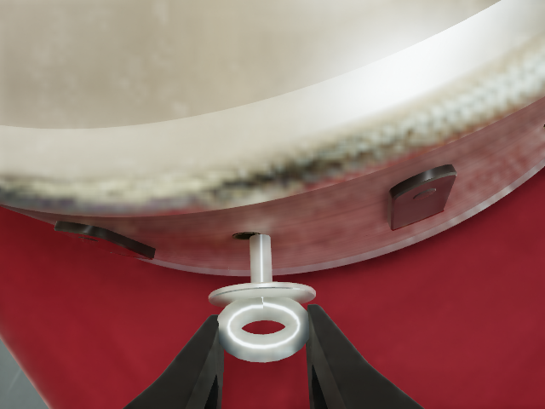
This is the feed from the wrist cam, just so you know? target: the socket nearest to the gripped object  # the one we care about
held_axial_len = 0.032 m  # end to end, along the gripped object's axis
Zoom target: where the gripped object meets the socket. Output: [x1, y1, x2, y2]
[190, 210, 340, 360]
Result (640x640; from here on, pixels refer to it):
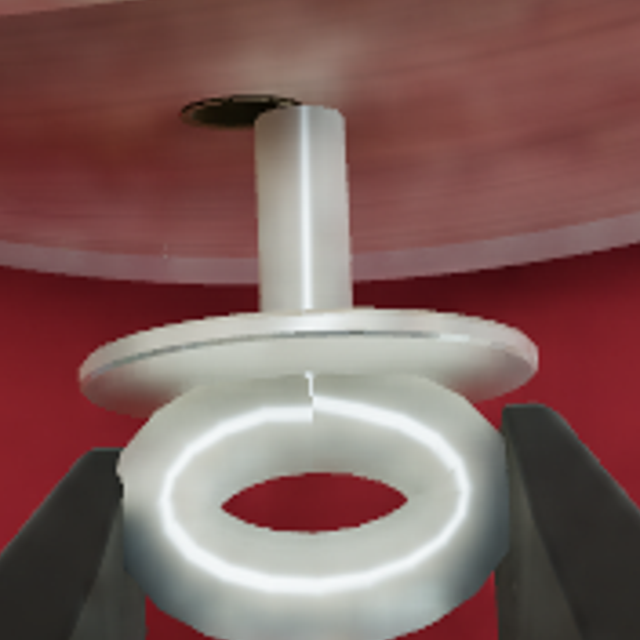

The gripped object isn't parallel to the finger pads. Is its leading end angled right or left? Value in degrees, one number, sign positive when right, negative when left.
-2

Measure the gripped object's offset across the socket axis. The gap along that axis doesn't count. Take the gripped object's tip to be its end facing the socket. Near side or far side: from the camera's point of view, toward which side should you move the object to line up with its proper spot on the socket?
Far side

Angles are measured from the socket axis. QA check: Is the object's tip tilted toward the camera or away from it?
The tip is tilted 5° away from the camera.

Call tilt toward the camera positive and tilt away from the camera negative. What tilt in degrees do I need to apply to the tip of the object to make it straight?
+5°
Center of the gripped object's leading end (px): (299, 120)
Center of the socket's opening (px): (241, 116)
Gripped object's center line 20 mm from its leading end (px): (312, 442)
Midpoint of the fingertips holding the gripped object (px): (319, 505)
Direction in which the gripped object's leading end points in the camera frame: [-0.05, -0.92, 0.40]

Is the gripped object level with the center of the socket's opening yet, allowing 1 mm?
Yes
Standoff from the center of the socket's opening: 1 mm
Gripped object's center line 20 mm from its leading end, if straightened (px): (315, 446)
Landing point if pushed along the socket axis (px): (298, 105)
